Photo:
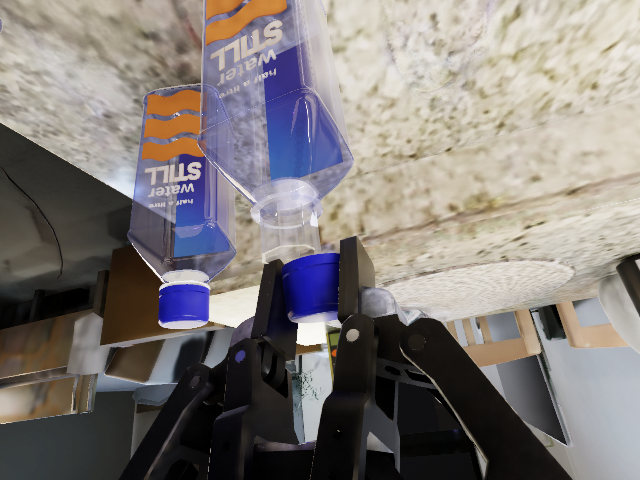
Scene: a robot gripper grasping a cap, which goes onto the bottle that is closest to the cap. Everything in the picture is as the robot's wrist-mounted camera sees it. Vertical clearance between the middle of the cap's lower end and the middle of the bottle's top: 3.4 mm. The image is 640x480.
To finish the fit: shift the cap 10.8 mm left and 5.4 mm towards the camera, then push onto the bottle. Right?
Not yet. Swing the cap's rear end 3° towards the camera, pivoting on its leading end. Then make that move, and guide it straight on.
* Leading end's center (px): [317, 265]
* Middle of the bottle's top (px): [291, 256]
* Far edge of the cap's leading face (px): [317, 275]
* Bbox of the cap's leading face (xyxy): [281, 253, 353, 276]
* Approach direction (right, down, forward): [-0.12, -0.91, 0.40]
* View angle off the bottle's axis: 68°
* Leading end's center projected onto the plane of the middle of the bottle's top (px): [316, 258]
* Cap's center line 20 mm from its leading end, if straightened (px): [323, 311]
